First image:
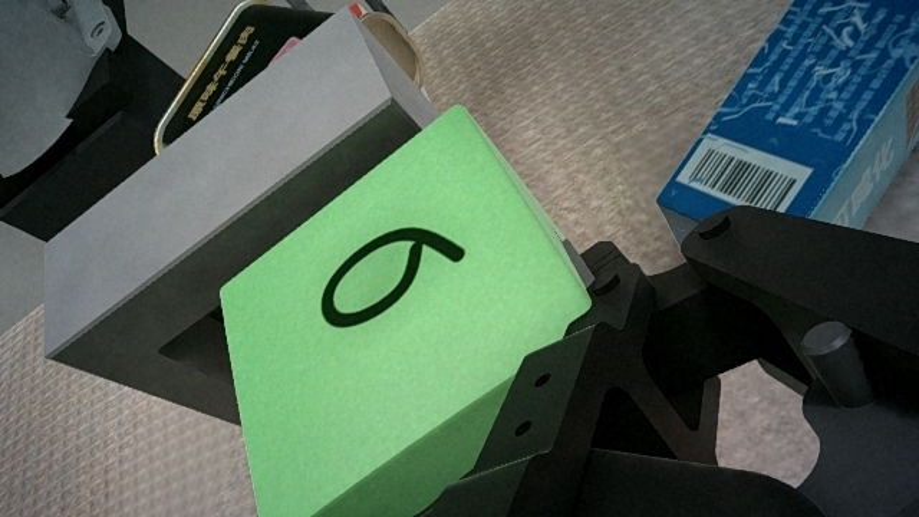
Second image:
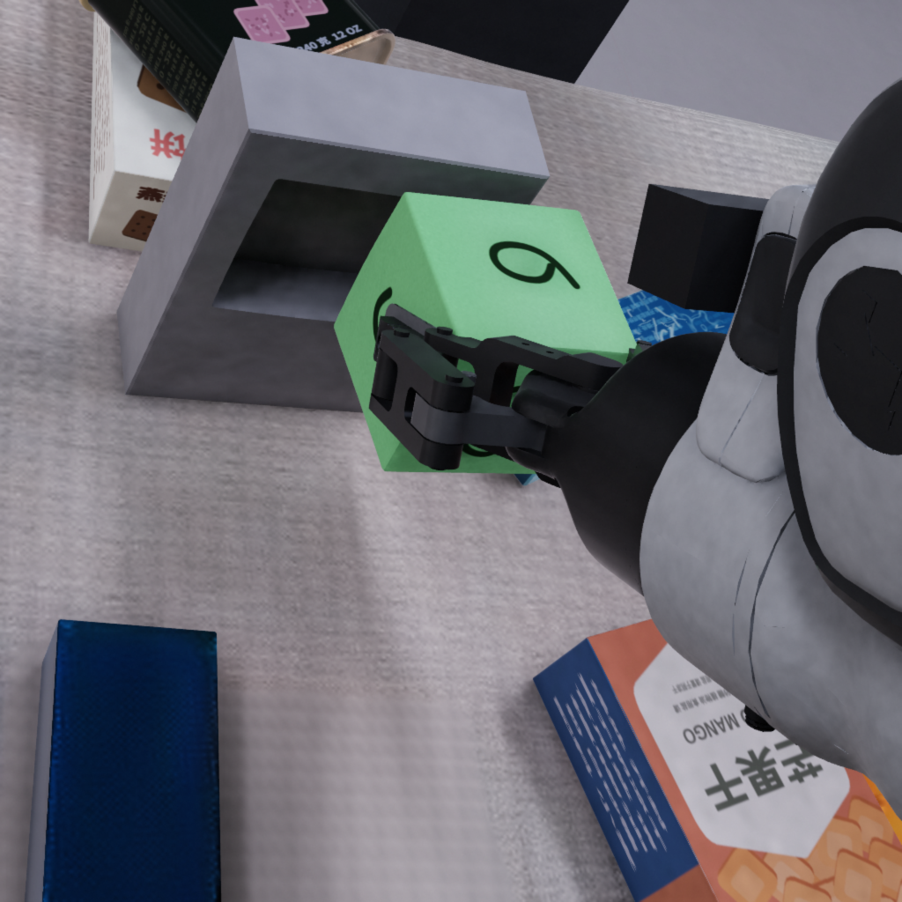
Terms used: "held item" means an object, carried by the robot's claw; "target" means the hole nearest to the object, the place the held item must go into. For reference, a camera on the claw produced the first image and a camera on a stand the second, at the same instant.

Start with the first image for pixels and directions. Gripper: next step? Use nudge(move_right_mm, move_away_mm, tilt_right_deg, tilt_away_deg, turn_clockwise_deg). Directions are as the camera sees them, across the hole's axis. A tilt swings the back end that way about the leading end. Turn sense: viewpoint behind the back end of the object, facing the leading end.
nudge(-24.1, 31.2, 0, 7, -1)
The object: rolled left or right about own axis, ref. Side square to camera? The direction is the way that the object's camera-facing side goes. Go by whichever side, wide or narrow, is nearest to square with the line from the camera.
left
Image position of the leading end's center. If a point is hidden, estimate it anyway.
[416, 271]
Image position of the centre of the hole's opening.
[343, 326]
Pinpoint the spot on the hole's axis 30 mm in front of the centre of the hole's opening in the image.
[370, 411]
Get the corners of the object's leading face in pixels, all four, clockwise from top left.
[214, 286], [457, 98], [580, 258], [385, 396]
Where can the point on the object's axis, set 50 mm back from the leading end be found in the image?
[483, 425]
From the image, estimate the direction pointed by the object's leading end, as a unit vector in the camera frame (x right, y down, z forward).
[-0.33, -0.64, 0.70]
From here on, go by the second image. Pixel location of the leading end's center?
[453, 267]
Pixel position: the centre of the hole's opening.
[339, 258]
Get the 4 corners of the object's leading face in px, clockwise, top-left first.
[400, 187], [579, 208], [498, 337], [329, 325]
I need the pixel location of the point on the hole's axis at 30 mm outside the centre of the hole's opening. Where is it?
[352, 326]
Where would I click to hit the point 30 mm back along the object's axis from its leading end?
[476, 330]
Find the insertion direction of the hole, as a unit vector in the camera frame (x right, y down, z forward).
[-0.19, -0.85, 0.49]
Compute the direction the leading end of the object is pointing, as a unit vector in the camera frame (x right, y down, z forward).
[-0.27, -0.79, 0.55]
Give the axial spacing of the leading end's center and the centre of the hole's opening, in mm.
14 mm
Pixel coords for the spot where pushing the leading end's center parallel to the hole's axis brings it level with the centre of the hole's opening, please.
[445, 237]
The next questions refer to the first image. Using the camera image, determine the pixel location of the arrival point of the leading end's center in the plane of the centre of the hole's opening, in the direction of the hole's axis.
[400, 233]
